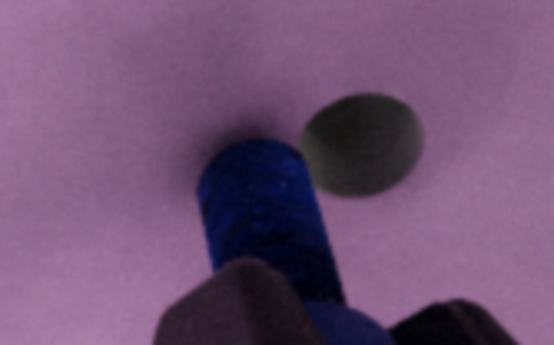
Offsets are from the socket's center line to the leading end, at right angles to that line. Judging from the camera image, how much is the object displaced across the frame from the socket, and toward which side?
8.1 mm toward the left
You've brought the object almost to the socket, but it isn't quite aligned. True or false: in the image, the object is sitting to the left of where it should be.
True
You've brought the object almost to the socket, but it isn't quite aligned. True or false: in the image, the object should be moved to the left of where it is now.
False
